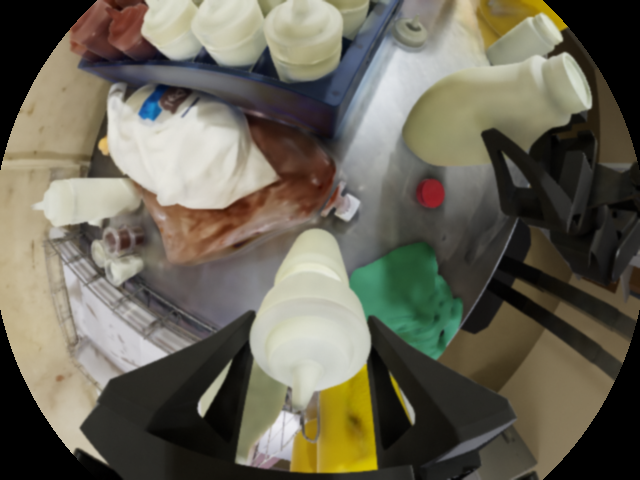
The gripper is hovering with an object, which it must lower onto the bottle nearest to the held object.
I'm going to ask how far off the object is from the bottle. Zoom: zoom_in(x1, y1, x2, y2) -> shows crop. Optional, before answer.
zoom_in(200, 190, 450, 440)
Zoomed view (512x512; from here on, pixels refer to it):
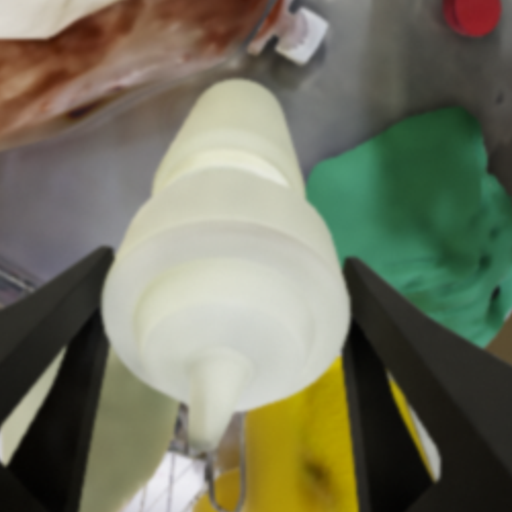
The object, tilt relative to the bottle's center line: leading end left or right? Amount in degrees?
0 deg
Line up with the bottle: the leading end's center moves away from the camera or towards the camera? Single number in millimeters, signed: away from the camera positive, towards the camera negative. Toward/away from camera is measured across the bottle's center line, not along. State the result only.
7.5
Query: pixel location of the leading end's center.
[228, 270]
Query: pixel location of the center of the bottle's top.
[224, 237]
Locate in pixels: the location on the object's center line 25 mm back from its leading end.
[224, 334]
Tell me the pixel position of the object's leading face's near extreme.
[239, 171]
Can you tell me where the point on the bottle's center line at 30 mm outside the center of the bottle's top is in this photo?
[217, 290]
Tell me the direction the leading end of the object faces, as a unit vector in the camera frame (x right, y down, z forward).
[0.00, -0.20, 0.98]
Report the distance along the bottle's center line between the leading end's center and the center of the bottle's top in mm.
31.7 mm
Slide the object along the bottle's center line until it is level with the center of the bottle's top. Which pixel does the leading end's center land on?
[233, 217]
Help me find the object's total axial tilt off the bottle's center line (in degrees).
1
